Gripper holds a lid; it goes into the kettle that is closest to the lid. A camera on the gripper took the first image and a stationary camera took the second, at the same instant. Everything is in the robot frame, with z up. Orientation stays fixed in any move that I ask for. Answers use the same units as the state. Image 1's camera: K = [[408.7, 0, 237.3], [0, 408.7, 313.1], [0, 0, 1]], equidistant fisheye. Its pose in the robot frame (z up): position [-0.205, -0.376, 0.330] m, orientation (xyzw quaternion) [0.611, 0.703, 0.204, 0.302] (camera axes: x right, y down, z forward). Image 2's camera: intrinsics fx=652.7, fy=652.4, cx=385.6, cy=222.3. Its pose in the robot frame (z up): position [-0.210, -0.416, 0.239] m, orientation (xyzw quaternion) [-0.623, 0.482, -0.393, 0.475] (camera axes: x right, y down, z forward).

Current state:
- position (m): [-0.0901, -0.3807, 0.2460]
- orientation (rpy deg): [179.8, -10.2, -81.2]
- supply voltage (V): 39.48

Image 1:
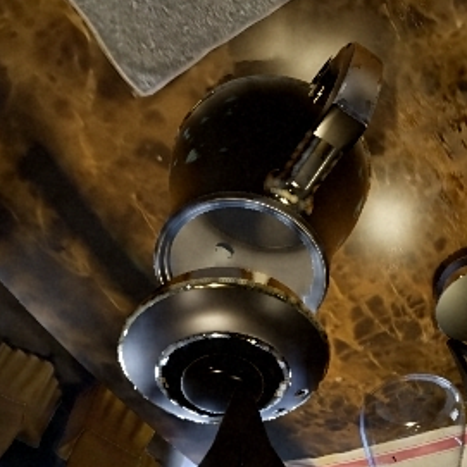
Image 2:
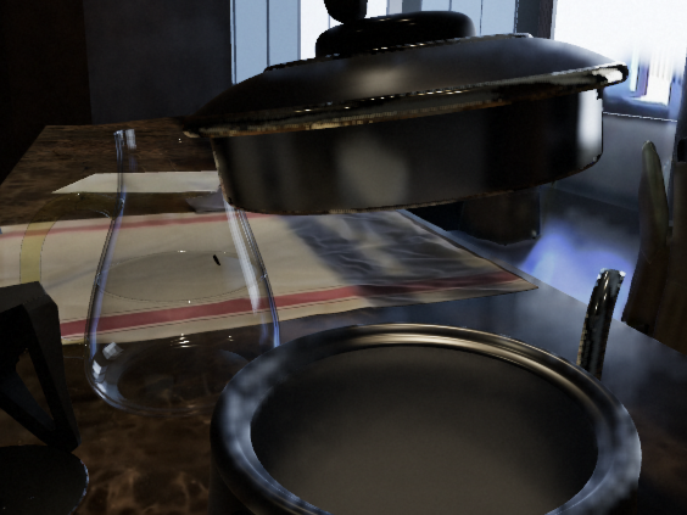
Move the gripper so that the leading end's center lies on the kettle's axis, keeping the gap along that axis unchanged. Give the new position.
[-0.0808, -0.3838, 0.2460]
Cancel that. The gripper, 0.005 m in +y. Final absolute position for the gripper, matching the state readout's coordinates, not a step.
[-0.0901, -0.3757, 0.2460]
